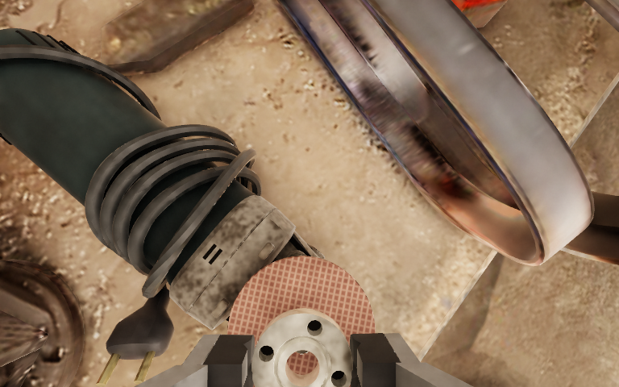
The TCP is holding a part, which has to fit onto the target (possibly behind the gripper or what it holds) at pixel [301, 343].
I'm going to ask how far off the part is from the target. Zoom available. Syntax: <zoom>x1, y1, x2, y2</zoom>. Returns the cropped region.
<zoom>230, 247, 370, 387</zoom>
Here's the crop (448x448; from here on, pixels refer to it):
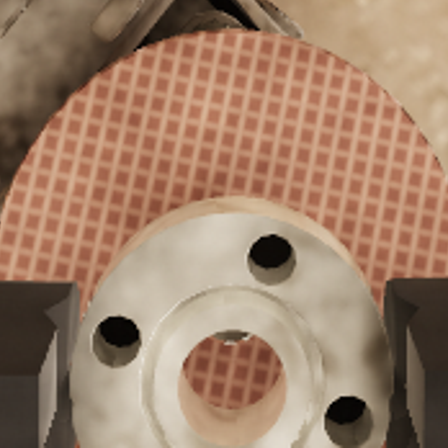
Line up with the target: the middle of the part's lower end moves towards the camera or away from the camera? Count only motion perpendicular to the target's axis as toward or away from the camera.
Away
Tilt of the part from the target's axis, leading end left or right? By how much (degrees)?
0°
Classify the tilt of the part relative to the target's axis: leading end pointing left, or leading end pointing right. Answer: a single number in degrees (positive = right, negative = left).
0
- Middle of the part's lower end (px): (232, 354)
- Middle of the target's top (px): (230, 308)
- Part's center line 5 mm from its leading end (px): (232, 382)
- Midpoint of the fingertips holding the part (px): (232, 344)
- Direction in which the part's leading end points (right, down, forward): [-0.02, 0.10, 0.99]
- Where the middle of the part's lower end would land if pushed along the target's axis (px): (232, 273)
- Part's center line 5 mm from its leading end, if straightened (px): (232, 380)
